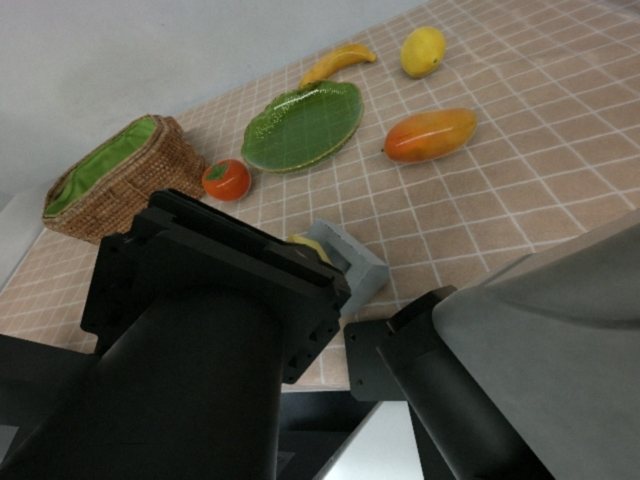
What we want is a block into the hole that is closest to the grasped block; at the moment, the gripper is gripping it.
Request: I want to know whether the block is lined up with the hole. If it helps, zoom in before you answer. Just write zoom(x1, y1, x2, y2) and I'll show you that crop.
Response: zoom(280, 210, 380, 310)
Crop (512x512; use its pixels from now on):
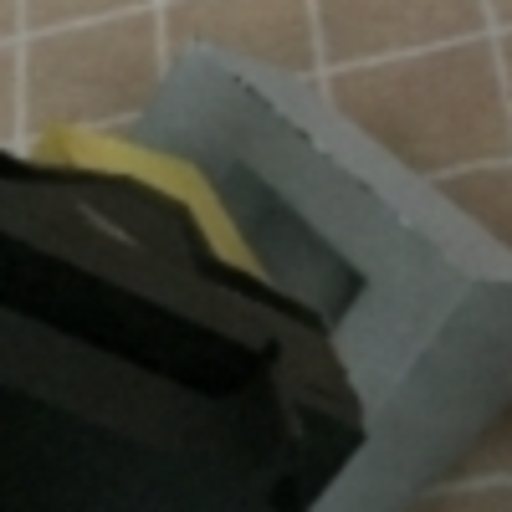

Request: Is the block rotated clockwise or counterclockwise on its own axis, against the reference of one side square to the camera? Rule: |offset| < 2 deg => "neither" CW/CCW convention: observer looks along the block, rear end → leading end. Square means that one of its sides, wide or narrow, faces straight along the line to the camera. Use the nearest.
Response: Clockwise

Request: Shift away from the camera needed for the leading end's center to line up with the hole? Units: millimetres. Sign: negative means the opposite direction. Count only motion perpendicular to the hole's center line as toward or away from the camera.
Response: -6.2

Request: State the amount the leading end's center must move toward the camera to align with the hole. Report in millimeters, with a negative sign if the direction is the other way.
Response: 6.2

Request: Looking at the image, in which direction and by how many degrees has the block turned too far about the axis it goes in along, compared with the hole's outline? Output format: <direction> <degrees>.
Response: clockwise 3

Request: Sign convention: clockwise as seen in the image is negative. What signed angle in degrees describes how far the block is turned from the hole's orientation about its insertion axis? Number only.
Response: -3

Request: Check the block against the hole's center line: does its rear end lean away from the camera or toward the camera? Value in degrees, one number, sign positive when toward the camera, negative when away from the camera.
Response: -11

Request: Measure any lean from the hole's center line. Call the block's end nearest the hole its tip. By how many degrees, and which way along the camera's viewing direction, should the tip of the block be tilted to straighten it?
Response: 11° away from the camera
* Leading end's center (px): (179, 288)
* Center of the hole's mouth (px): (247, 294)
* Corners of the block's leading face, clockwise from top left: (194, 162), (274, 279), (163, 423), (101, 294)
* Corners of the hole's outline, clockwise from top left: (237, 155), (373, 280), (257, 443), (139, 307)
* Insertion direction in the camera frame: [0.62, 0.14, 0.77]
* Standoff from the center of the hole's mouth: 13.2 mm
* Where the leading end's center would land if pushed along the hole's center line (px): (221, 290)
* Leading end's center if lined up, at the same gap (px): (205, 292)
